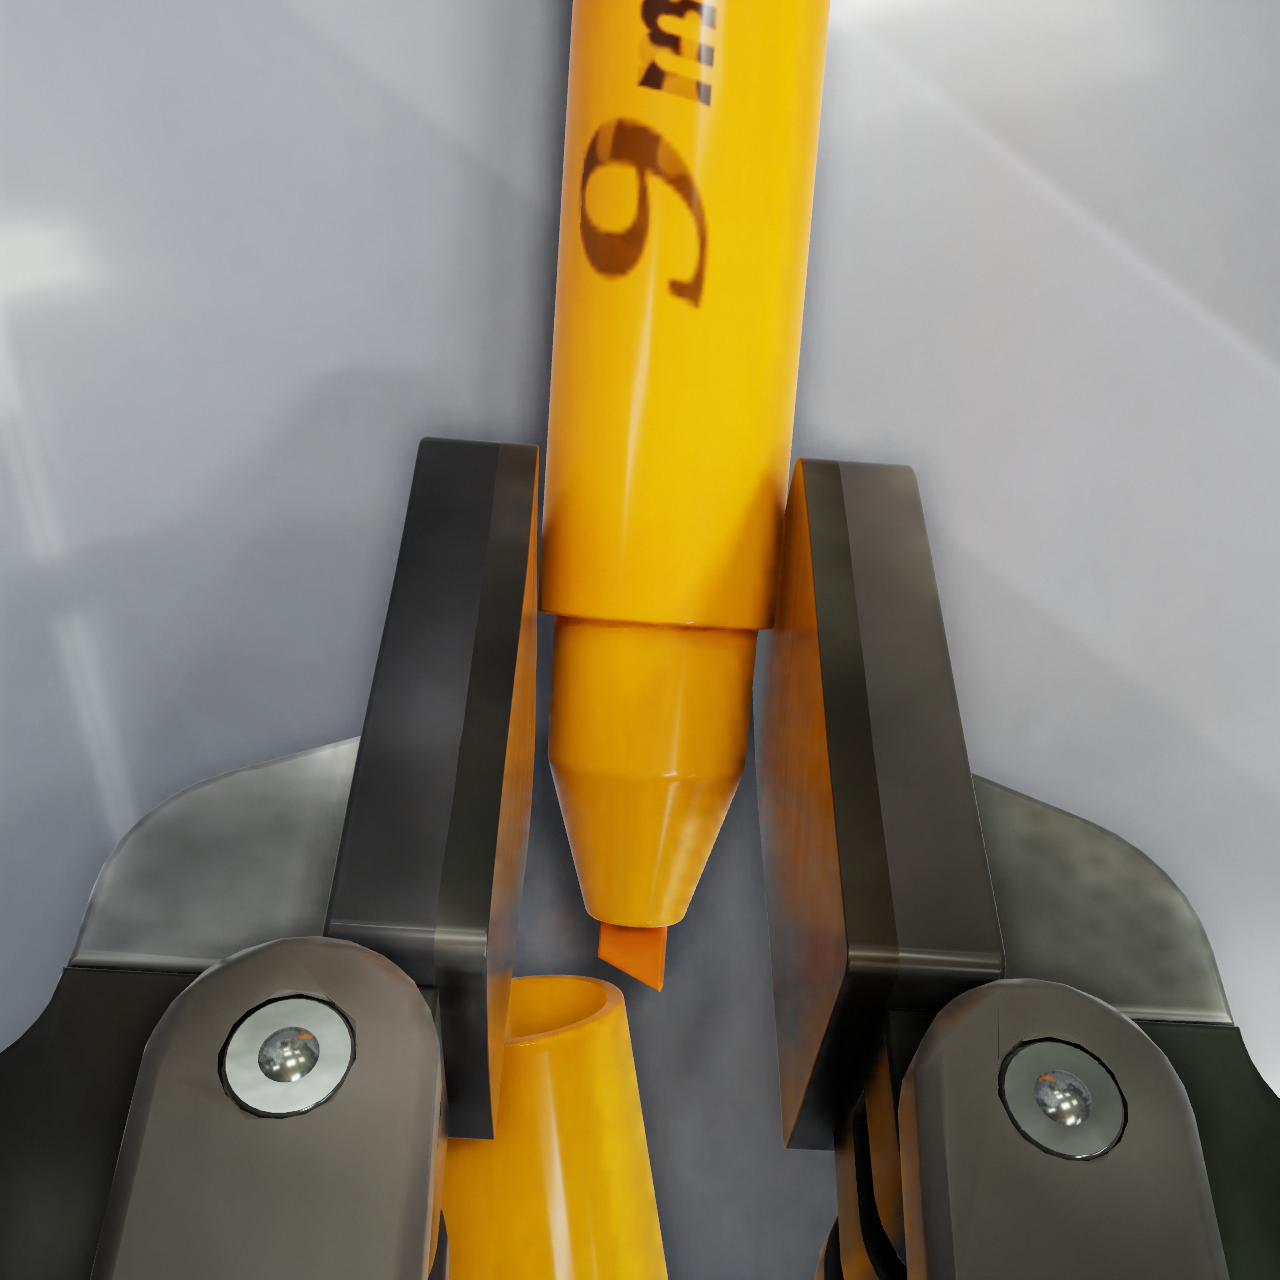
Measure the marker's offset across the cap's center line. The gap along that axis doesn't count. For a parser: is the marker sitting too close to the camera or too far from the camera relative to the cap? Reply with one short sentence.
It is too close to the camera.
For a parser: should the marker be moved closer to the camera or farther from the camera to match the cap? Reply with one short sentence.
It should be moved farther from the camera.
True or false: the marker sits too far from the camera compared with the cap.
False
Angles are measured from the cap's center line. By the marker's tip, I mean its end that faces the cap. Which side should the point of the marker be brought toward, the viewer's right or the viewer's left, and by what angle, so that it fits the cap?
The viewer's right, 10°
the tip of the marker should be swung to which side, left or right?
right
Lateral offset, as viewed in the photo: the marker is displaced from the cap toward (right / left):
Right
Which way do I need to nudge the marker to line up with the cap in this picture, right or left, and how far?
Left, 8.9 mm
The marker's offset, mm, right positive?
8.9 mm
